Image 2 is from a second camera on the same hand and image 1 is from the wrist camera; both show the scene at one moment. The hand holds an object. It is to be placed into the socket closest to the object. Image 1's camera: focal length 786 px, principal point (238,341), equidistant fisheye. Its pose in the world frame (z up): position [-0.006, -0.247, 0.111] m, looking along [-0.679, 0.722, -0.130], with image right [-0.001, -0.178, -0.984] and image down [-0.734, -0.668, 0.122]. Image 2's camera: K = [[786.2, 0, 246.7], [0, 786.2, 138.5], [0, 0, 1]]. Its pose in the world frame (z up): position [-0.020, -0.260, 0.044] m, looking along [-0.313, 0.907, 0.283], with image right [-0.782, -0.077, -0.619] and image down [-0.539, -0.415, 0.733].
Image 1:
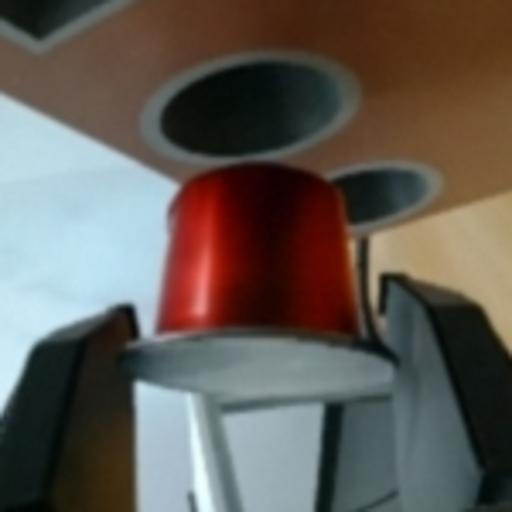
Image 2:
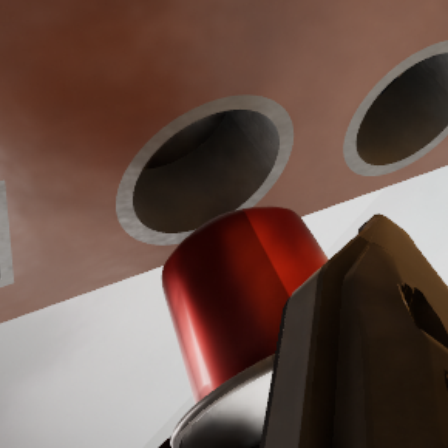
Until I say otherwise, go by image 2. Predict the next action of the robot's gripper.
Tilt the object's tail end 8° to the right and 5° toward the viewer, pivoting on its leading end. Move the object 3.3 mm to the right and 3.4 mm away from the viewer. Then guide it straight in.
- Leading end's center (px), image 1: (259,177)
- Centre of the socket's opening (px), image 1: (251,114)
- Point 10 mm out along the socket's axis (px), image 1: (262,171)
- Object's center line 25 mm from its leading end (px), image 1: (256,350)
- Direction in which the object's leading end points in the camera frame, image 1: [0.02, -0.97, 0.24]
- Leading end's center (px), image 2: (223,230)
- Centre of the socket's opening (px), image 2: (209,174)
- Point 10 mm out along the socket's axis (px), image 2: (237,215)
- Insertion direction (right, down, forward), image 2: [-0.49, -0.64, 0.59]
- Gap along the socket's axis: 12.9 mm
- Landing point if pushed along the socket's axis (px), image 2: (186,175)
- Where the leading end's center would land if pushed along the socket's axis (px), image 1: (245,99)
